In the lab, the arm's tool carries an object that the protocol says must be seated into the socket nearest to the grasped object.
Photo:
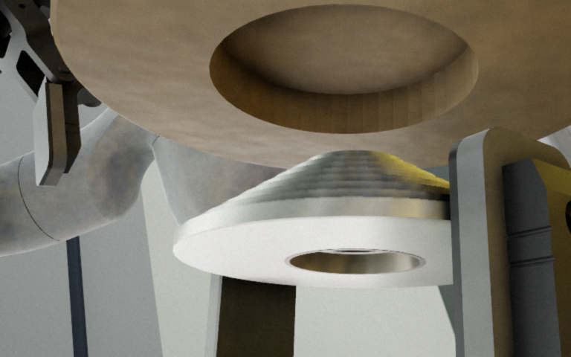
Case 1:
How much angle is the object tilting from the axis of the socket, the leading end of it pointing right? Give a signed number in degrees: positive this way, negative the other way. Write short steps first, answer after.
Leading end at (353, 168)
20 mm back along its center line: (354, 258)
If it were straight, that would be at (352, 258)
The difference has a component of 2.2 px right
At about 4.8 px/mm, that's 2.2 / 4.8 = 0.5 mm
Its back end leans asin(0.5 / 20) = 1° that way, so its leading end points left
Answer: -1
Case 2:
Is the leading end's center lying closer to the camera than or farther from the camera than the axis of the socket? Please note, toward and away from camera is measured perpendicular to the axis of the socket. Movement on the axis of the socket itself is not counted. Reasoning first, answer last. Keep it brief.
Leading end at (353, 168), socket at (341, 82)
Gap along the axis ≈ 23.0 mm
Pushed straight in, it lands at (355, 75)
Its miss has a component of 6.8 px closer to the camera
Scale that way ≈ 2.04 px/mm
Offset = 6.8 / 2.04 = 3.3 mm
Answer: closer
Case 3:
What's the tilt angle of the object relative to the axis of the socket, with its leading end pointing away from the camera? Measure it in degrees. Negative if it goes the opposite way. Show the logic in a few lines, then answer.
If it were straight, the object would be seen about 70° from end-on
It's seen about 71° from end-on
Its back end leans 71 - 70 = 1° farther from the camera, so its leading end points closer to the camera
Answer: -1
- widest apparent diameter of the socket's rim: 269 px
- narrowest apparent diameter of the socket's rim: 129 px
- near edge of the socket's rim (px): (341, 3)
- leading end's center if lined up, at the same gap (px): (338, 173)
